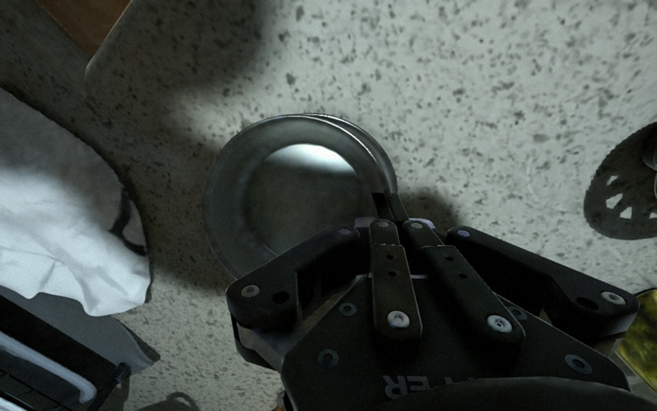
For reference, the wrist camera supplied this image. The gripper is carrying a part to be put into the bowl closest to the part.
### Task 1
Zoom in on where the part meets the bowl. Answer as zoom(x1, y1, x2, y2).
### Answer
zoom(150, 10, 500, 360)
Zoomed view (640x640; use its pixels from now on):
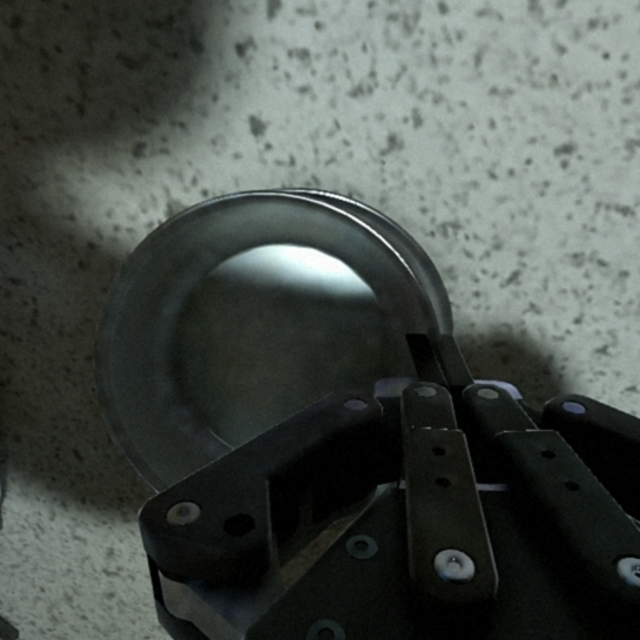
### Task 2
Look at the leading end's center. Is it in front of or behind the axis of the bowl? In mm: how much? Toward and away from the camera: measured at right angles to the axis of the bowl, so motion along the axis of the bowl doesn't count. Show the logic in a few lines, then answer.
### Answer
Leading end at (284, 355), bowl at (299, 344)
Gap along the axis ≈ 23.6 mm
Pushed straight in, it lands at (293, 329)
Its miss has a component of 12.9 px toward the viewer
Scale that way ≈ 2.01 px/mm
Offset = 12.9 / 2.01 = 6.4 mm
Final answer: 6.4 mm in front
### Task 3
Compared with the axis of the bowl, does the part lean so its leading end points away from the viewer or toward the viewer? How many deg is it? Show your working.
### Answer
If it were straight, the part would be seen about 31° from end-on
It's seen about 11° from end-on
Its tail end leans 31 - 11 = 20° toward the viewer, so its leading end points away from the viewer
Final answer: 20° away
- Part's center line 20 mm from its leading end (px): (276, 362)
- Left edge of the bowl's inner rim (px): (159, 300)
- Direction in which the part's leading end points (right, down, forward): [0.07, -0.14, 0.99]
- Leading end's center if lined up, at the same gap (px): (291, 371)
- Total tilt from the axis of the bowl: 21°
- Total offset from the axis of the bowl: 7.8 mm
